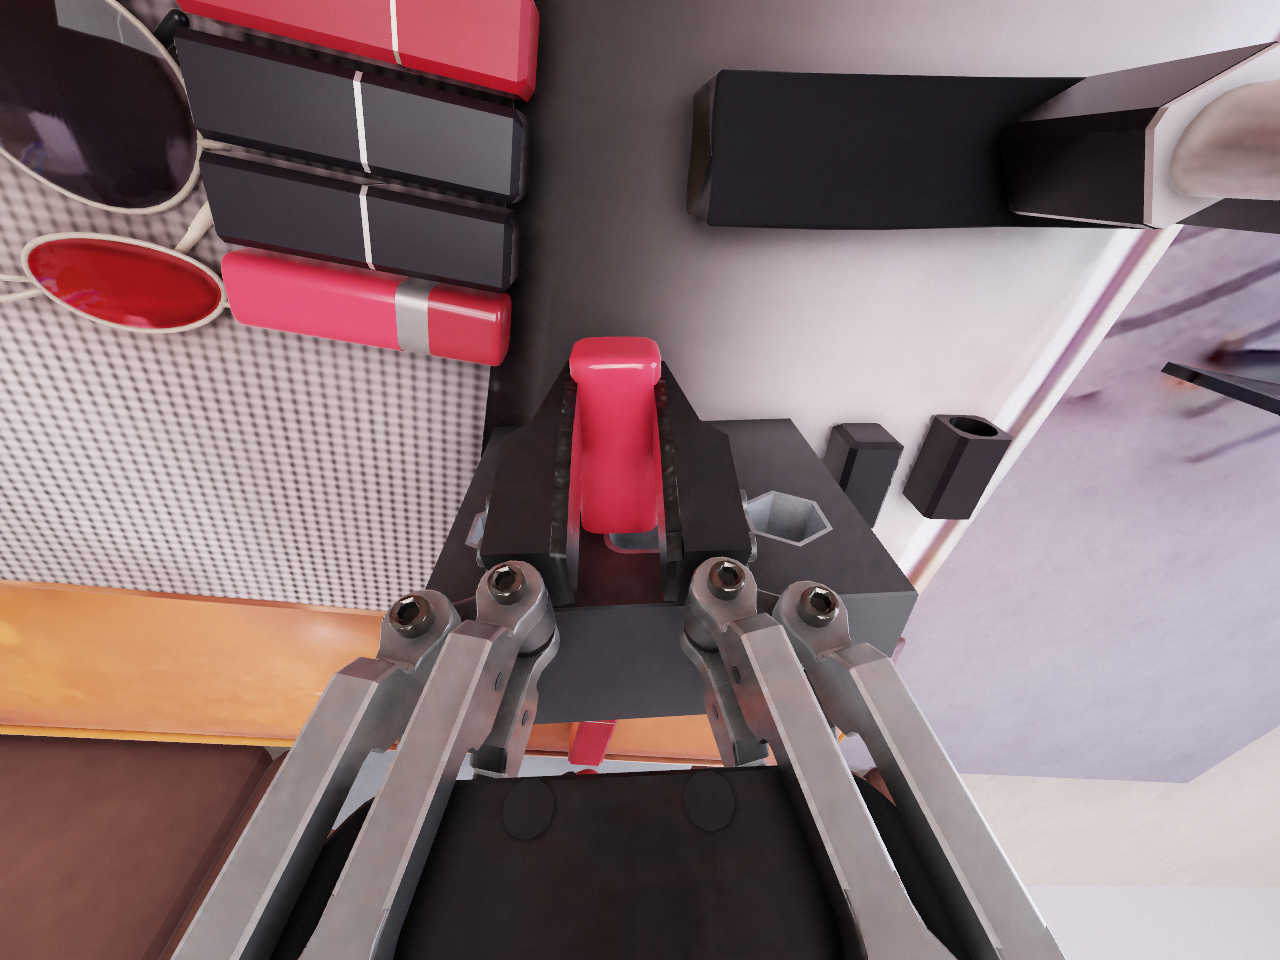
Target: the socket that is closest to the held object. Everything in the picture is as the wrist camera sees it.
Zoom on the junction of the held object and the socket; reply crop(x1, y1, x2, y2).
crop(480, 280, 810, 610)
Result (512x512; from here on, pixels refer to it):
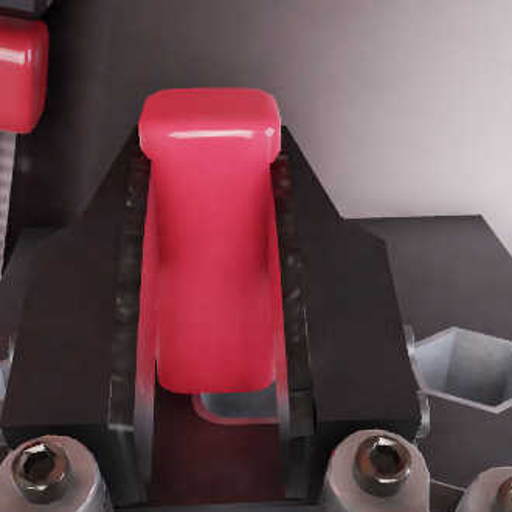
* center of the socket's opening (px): (264, 374)
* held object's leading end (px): (216, 358)
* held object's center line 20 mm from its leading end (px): (214, 259)
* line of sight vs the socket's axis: 52°
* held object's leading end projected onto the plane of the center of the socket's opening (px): (217, 370)
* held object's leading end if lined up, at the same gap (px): (264, 362)
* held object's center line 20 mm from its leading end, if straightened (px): (213, 261)

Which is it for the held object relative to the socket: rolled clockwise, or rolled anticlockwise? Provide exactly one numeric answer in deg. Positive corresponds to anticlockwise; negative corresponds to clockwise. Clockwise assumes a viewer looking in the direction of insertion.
-2

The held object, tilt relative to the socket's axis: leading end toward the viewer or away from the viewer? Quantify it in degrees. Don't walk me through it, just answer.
2° toward

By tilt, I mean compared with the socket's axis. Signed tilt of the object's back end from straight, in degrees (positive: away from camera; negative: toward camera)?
+2°

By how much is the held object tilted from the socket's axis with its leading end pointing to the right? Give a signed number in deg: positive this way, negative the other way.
0

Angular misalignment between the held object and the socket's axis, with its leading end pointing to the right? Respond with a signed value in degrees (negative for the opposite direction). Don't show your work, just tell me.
0

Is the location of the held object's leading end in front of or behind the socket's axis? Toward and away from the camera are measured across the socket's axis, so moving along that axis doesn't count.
behind

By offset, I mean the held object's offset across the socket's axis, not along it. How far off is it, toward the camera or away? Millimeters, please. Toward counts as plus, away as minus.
-1.5 mm

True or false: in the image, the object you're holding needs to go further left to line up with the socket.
False

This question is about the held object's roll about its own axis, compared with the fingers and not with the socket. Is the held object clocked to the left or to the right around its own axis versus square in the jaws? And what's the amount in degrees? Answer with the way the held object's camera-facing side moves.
1° left
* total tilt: 2°
